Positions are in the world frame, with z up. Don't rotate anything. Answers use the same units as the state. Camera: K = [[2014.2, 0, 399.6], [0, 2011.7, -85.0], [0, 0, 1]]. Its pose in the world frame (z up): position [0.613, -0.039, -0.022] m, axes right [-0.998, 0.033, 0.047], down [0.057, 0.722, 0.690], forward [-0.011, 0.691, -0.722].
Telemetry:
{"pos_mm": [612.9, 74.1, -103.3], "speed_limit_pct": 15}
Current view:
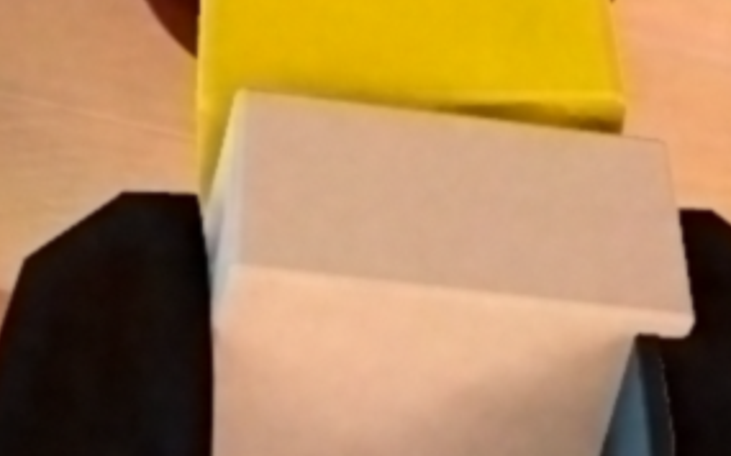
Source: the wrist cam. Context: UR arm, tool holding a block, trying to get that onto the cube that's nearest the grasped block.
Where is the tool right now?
[612.9, 74.1, -103.3]
